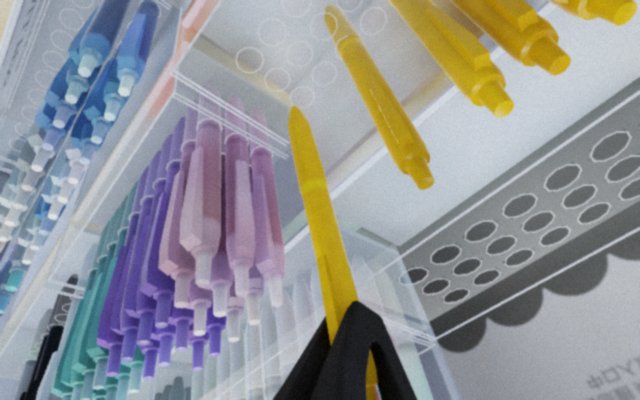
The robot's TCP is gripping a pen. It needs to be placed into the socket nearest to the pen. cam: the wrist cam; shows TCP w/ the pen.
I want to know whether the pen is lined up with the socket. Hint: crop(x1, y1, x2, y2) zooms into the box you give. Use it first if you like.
crop(240, 80, 340, 180)
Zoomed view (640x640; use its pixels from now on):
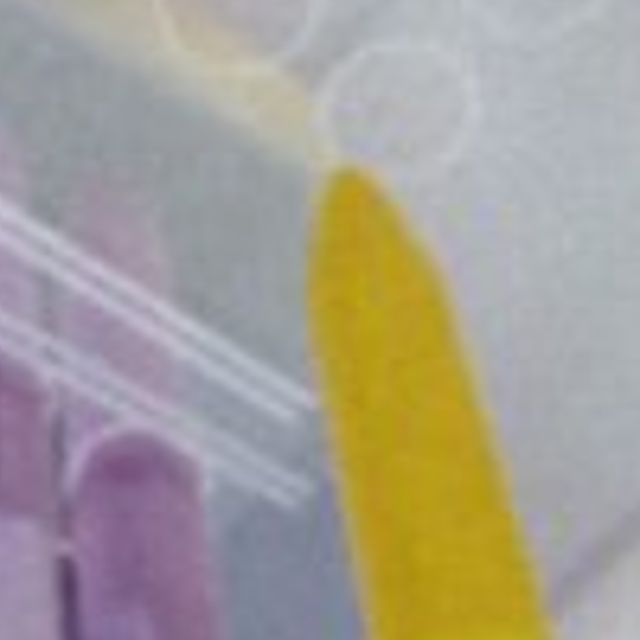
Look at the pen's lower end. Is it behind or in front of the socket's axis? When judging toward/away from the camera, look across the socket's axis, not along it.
behind
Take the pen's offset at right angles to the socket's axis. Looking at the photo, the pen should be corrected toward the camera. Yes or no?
Yes
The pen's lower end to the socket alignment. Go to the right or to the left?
right
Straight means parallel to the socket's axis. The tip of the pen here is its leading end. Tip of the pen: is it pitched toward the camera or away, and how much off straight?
Toward, 10°
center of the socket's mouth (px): x=396, y=112
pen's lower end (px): x=345, y=174
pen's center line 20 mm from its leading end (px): x=391, y=358
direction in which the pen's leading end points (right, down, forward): [-0.21, -0.82, 0.54]
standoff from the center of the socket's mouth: 4 mm
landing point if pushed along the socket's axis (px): x=339, y=144
